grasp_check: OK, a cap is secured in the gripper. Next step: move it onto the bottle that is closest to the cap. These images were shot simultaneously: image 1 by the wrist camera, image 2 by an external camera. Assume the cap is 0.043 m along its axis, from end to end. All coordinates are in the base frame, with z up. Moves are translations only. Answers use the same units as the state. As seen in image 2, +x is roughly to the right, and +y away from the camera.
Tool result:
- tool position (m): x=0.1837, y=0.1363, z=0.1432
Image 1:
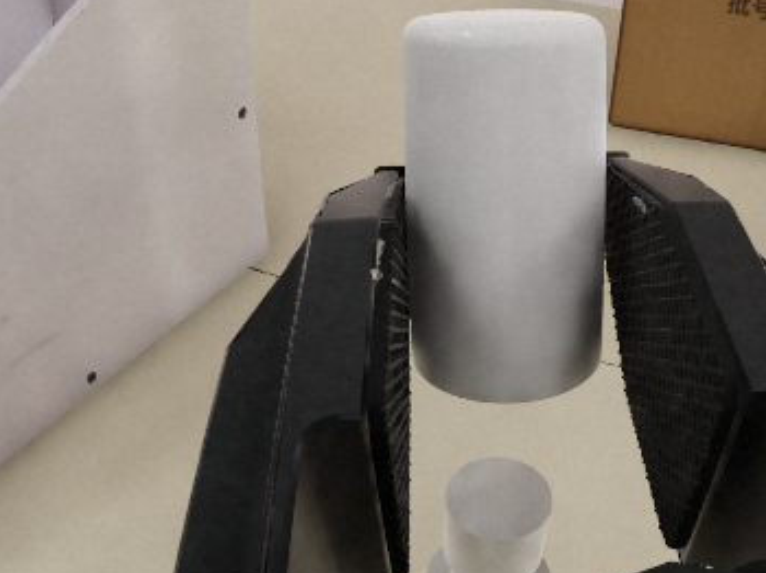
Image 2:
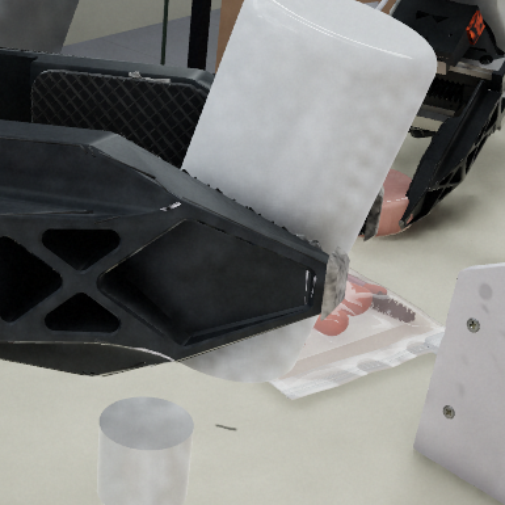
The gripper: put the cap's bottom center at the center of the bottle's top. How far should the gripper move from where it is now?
x=-0.0085, y=0.0032, z=-0.0176
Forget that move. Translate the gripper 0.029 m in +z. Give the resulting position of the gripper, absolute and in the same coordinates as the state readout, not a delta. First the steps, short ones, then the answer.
Now at x=0.1837, y=0.1363, z=0.1432
Move by x=0.0000, y=0.0000, z=0.0290
x: 0.1837 + 0.0000 = 0.1837
y: 0.1363 + 0.0000 = 0.1363
z: 0.1432 + 0.0290 = 0.1722
So: x=0.1837, y=0.1363, z=0.1722
